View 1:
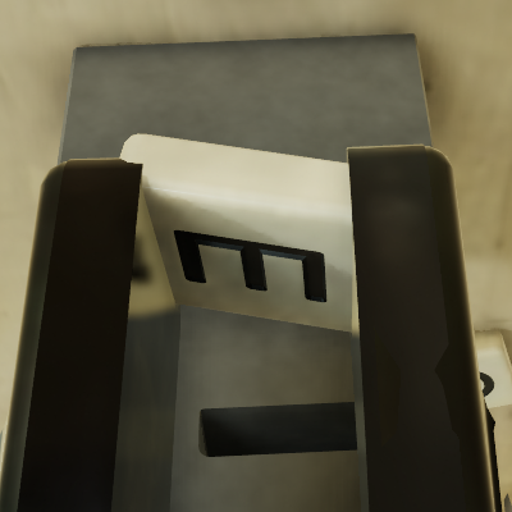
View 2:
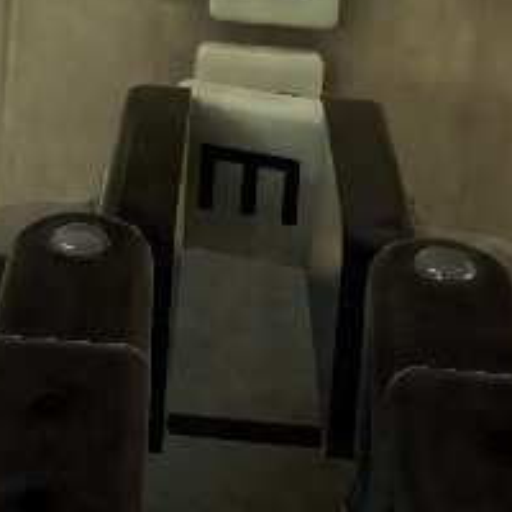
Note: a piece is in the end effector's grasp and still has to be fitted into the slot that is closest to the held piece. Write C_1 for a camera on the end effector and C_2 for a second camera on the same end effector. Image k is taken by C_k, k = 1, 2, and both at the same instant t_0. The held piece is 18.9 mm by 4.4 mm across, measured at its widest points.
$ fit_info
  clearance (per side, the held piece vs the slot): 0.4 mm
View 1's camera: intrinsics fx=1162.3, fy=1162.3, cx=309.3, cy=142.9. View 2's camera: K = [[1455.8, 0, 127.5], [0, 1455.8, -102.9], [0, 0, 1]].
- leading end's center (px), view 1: x=262, y=296
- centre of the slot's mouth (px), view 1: x=301, y=428
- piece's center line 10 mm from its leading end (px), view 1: x=254, y=237
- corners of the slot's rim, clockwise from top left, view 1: x=199, y=409, x=401, y=399, x=406, y=447, x=198, y=457
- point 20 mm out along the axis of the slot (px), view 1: x=296, y=306
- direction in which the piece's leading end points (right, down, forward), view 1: [0.03, 0.56, 0.83]
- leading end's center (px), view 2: x=244, y=250
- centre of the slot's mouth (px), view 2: x=252, y=431
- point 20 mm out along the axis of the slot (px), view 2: x=267, y=265
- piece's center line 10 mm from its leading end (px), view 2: x=250, y=170
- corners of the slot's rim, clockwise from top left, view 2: x=167, y=412, x=336, y=428, x=340, y=450, x=166, y=434
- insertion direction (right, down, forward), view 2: [-0.08, 0.99, 0.13]
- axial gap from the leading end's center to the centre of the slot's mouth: 21.4 mm
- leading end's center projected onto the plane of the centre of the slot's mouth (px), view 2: x=228, y=428
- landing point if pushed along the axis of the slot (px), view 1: x=272, y=428

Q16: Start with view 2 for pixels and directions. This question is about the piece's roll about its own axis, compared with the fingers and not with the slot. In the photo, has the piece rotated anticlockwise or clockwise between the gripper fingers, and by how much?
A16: It has rotated 12° clockwise between the fingers.

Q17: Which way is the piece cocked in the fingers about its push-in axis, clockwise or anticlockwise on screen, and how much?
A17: clockwise, 12°

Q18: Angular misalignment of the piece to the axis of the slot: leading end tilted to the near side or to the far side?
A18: far side

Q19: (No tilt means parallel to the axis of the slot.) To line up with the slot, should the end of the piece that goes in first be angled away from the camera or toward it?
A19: toward

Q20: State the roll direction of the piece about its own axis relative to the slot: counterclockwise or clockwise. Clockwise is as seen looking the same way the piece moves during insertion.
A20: clockwise

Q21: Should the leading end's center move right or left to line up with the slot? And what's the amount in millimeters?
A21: 2.8 mm right
